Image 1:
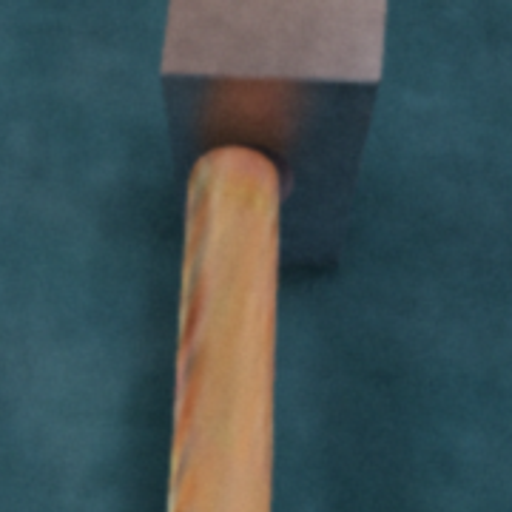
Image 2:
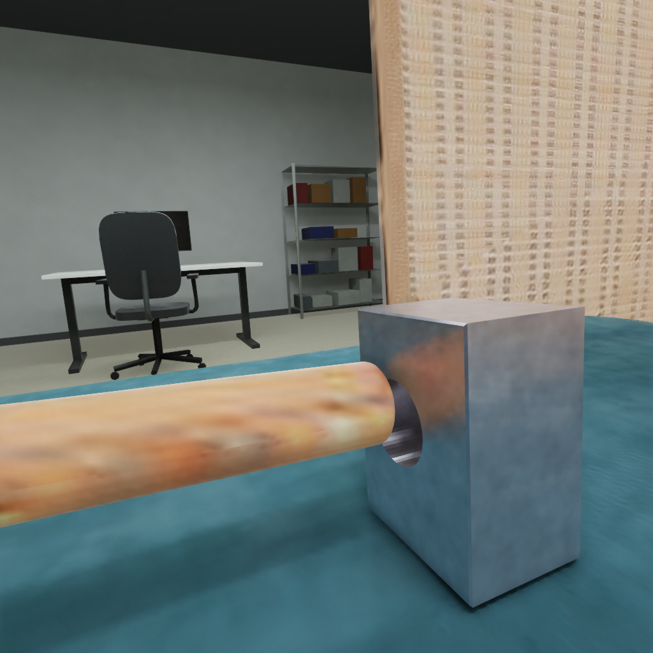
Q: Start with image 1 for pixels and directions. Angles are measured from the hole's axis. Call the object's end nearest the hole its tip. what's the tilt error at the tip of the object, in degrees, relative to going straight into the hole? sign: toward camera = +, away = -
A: -4°
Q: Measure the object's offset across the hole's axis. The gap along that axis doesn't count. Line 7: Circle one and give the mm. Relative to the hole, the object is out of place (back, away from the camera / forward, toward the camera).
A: Forward, toward the camera, 6.6 mm
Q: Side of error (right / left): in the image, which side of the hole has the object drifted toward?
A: Left
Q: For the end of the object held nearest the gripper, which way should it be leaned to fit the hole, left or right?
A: left
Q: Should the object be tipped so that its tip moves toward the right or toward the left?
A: Its tip should move toward the right.
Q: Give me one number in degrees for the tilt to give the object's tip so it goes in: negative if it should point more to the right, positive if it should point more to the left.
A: -3°
